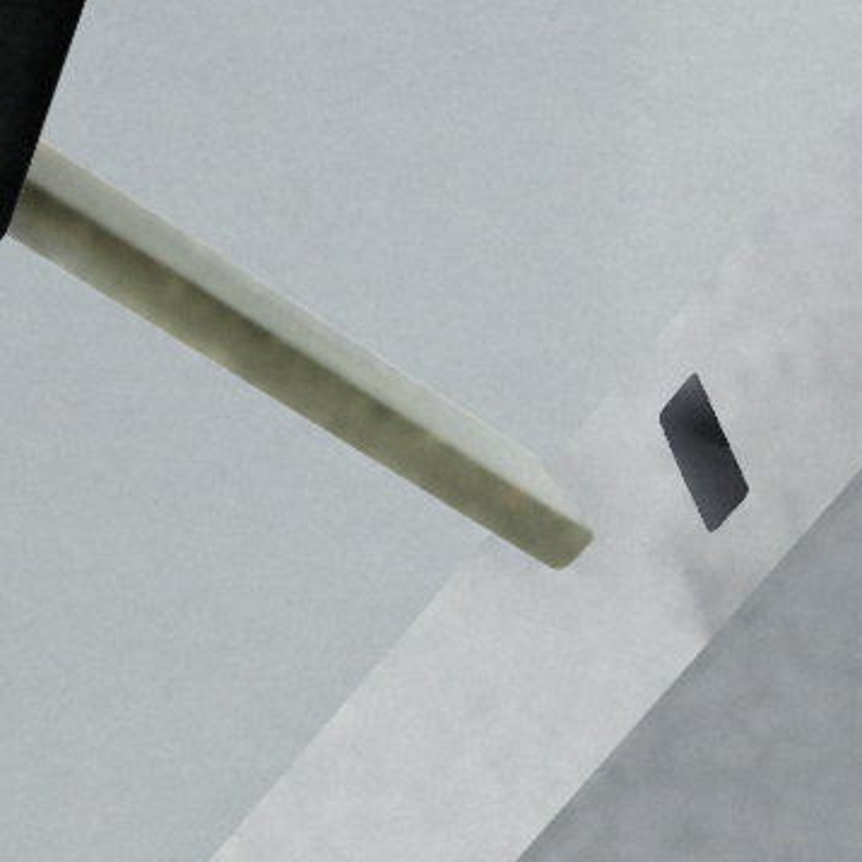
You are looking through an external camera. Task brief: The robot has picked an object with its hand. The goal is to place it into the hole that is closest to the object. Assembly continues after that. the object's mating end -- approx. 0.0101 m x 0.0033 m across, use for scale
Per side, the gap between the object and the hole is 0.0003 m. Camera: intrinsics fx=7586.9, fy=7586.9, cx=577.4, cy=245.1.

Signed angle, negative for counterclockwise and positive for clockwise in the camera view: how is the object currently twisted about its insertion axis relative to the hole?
-11°
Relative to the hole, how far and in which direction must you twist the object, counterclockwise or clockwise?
Twist it 11° clockwise.
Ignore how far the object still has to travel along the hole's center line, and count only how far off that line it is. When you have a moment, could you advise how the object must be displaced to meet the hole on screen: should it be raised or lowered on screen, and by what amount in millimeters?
Raised, 6.6 mm
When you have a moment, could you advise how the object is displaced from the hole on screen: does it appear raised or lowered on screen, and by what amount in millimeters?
Lowered, 6.6 mm
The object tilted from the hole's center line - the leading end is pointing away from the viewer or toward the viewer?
away
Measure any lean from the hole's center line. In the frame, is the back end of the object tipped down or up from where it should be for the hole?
up
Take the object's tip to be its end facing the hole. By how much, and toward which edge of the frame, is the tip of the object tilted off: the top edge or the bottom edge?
9° toward the bottom edge
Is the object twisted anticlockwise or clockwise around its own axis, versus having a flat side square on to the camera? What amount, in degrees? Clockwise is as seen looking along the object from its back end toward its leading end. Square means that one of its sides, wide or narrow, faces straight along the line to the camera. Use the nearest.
14° clockwise
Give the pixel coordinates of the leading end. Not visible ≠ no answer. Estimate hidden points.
(548, 515)
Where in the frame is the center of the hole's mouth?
(702, 453)
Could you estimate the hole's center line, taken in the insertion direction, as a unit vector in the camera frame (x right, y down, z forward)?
[0.75, 0.30, 0.58]
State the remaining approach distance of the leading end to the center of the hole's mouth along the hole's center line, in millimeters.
9.8 mm
